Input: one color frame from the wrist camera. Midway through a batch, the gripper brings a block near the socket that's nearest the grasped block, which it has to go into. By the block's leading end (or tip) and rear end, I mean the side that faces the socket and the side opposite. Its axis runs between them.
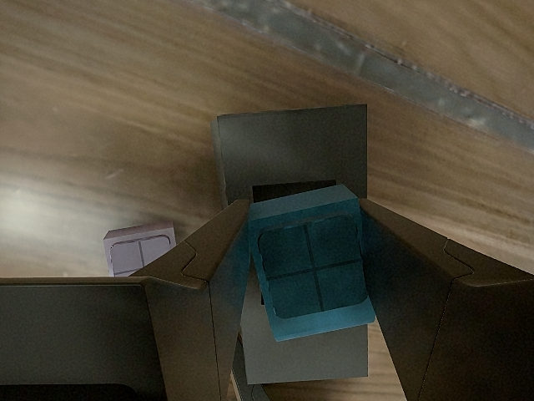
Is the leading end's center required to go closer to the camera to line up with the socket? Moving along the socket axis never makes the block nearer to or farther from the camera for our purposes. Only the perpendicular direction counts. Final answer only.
No
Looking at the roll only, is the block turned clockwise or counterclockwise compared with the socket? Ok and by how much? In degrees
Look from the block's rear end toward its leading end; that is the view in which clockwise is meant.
Counterclockwise, 8°
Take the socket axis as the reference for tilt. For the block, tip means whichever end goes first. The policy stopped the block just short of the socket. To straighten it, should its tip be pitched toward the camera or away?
Its tip should be pitched toward the camera.
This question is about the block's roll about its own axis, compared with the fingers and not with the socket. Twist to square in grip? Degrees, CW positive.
+12°
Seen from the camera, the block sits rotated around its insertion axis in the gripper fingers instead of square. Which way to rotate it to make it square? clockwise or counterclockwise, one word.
clockwise
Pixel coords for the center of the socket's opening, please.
[299, 245]
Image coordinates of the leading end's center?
[308, 260]
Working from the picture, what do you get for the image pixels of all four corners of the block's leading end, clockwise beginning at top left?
[247, 204], [342, 183], [365, 313], [278, 330]
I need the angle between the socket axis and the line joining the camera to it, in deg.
23°
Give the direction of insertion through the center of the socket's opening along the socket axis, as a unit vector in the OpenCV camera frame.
[0.00, -0.27, 0.96]
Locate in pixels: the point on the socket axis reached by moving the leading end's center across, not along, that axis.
[305, 269]
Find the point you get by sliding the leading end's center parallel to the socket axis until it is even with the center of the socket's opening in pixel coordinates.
[302, 237]
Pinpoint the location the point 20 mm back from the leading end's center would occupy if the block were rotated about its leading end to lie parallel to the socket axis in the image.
[316, 291]
